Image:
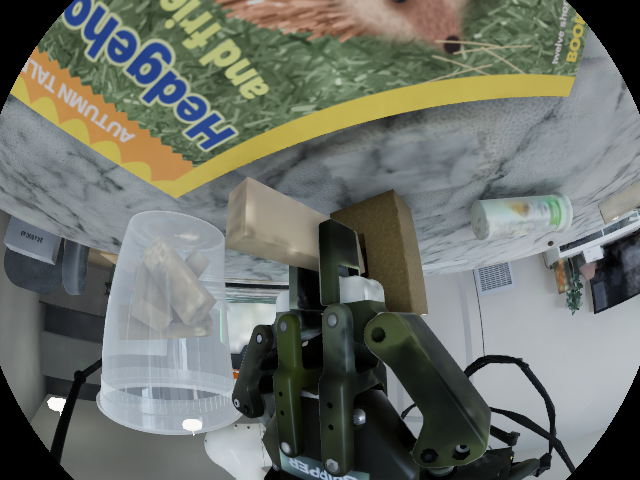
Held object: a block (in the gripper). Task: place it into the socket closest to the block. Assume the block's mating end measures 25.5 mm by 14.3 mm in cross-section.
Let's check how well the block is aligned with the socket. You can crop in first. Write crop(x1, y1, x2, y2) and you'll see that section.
crop(200, 130, 390, 320)
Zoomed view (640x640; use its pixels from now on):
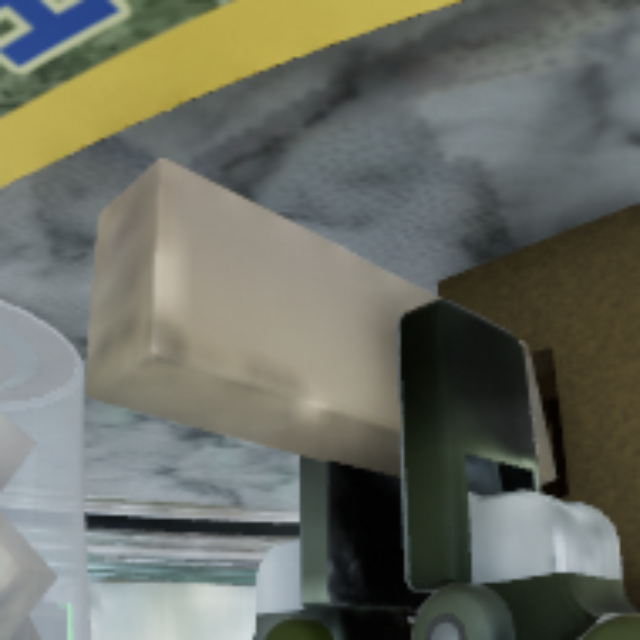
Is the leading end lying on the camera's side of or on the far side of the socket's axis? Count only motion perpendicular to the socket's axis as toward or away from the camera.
Far side
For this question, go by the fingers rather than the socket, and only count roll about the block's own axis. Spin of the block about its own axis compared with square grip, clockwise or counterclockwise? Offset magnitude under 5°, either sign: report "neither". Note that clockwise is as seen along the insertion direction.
Counterclockwise
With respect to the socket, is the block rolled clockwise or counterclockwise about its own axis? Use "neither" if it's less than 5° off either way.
Counterclockwise
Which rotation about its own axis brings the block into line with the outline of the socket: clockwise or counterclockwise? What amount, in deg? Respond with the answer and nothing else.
Clockwise, 7°
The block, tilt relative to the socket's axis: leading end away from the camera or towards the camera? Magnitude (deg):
Towards, 2°
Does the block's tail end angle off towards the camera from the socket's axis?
No
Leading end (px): (509, 422)
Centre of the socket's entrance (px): (521, 428)
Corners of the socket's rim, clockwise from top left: (477, 367), (551, 344), (569, 496), (489, 512)
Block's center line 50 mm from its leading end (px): (290, 340)
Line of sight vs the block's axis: 36°
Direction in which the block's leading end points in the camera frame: [0.65, 0.26, 0.72]
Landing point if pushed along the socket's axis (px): (514, 424)
